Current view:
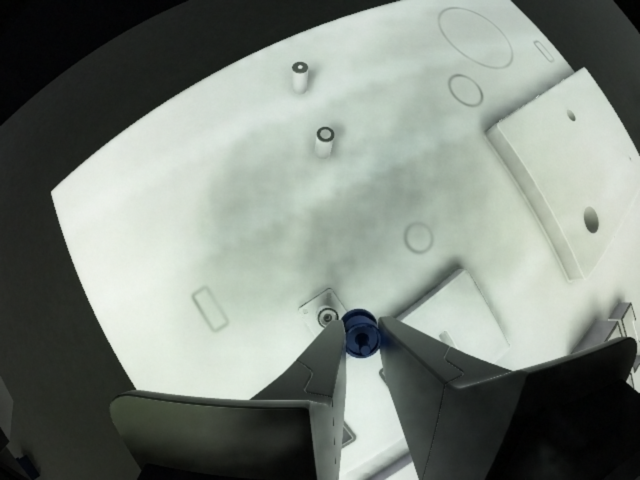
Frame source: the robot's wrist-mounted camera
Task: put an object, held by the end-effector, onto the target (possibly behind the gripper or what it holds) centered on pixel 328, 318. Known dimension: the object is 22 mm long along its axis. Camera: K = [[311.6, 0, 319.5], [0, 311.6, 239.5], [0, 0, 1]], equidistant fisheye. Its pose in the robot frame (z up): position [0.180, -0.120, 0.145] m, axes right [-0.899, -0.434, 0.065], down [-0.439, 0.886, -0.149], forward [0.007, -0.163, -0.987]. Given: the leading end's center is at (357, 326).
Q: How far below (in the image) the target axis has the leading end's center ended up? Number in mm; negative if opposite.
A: 2.7
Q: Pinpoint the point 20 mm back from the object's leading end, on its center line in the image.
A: (364, 347)
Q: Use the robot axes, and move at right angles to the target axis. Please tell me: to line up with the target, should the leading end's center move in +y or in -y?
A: +y
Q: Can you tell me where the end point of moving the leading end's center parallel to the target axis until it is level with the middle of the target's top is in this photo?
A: (355, 324)
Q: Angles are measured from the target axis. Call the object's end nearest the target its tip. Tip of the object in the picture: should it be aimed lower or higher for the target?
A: lower
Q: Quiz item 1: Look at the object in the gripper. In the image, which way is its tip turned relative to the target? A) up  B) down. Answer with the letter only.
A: A
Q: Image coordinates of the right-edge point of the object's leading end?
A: (376, 325)
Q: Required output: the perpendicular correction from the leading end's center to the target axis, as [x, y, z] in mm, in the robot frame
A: [10.8, 2.3, 0.0]
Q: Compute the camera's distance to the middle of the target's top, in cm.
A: 12.3 cm
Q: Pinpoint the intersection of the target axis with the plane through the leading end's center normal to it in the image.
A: (329, 319)
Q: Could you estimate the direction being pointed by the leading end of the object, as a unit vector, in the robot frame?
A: [0.04, -0.24, -0.97]
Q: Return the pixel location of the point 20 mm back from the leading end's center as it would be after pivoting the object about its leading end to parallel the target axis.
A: (369, 333)
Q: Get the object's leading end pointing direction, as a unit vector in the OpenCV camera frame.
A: [0.01, -0.08, 1.00]
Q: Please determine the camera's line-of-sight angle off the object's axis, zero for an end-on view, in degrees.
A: 22°
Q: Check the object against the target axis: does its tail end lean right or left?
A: Left
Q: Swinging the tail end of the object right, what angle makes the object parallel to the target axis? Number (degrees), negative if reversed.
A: 4
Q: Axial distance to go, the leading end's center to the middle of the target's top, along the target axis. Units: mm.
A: Hard to tell from nearly end-on: about 0 to 8 mm. A look from the side would help.
